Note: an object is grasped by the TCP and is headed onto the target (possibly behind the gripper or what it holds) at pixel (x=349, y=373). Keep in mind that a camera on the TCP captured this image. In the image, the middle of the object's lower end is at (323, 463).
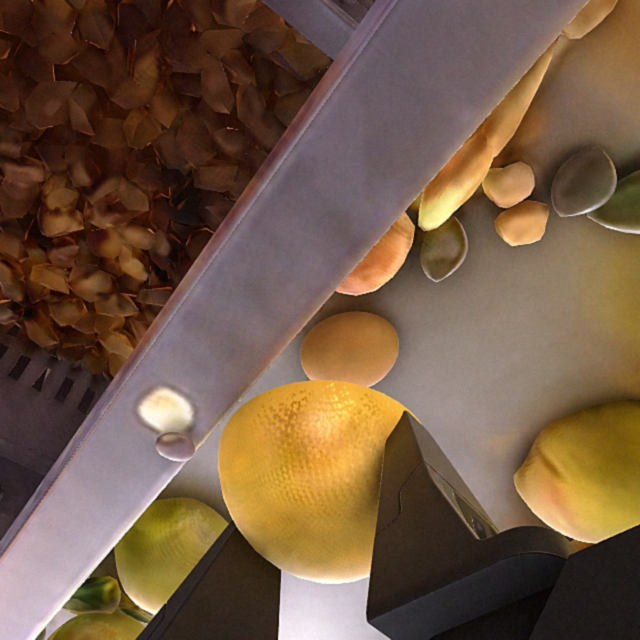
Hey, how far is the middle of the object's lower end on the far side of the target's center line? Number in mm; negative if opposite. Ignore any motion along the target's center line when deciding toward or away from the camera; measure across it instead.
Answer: 4

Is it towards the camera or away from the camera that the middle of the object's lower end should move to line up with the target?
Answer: Towards

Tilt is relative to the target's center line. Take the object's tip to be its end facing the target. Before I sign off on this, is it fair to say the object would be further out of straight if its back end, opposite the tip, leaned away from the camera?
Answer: Yes

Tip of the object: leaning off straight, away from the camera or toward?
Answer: Toward

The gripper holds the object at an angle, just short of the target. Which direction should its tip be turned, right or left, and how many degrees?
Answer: Right, 3 degrees

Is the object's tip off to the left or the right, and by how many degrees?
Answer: The left, 3°
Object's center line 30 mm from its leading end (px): (328, 563)
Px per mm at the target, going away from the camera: 2.5
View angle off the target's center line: 38°
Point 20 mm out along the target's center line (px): (350, 416)
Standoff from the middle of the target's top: 35 mm
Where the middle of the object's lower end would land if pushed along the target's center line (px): (325, 382)
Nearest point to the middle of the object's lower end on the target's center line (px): (351, 453)
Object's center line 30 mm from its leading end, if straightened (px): (321, 559)
